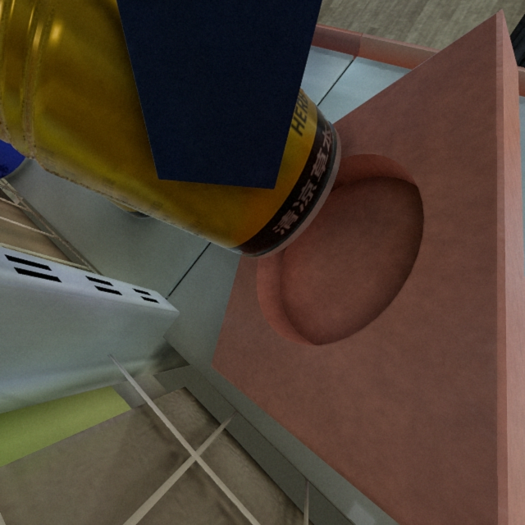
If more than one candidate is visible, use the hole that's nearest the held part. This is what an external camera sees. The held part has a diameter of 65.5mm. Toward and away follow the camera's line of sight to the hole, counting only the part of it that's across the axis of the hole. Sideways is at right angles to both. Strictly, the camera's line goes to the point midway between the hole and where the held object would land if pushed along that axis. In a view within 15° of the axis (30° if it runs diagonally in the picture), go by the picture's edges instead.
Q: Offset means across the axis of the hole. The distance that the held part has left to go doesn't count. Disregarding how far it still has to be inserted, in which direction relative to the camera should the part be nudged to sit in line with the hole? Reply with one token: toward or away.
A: toward
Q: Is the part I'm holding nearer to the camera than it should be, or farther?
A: It's farther than it should be.
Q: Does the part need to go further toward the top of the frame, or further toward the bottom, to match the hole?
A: Further toward the bottom
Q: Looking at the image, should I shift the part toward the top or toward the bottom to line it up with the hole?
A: Shift it toward the bottom of the image.
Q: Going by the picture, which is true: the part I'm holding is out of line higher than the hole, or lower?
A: higher
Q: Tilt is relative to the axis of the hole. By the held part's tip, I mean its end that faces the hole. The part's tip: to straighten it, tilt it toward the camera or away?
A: Toward, by 2°.
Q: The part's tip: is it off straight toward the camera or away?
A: Away, by 2°.
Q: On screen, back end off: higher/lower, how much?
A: Higher, 2°
